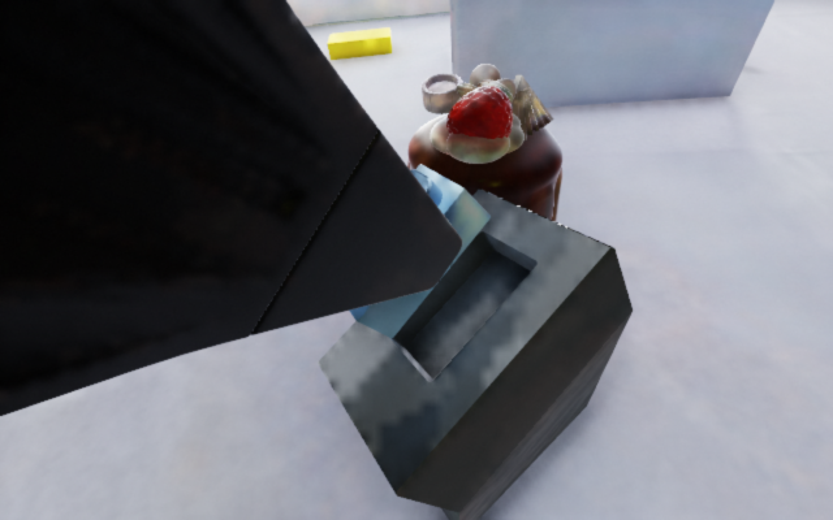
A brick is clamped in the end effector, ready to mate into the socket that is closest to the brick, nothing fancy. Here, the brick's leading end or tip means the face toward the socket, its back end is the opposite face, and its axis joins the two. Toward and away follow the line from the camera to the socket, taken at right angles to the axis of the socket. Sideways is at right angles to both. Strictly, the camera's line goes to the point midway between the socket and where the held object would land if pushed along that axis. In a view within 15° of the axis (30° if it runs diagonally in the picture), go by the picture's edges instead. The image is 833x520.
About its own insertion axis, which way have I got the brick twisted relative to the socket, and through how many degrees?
Clockwise, through 3 degrees.
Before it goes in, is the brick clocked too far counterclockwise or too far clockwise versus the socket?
clockwise
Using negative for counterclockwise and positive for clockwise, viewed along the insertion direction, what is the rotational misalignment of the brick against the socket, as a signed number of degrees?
+3°
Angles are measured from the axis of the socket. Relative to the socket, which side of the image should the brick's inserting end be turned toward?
Left
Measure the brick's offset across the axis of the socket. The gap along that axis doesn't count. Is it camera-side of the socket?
No.
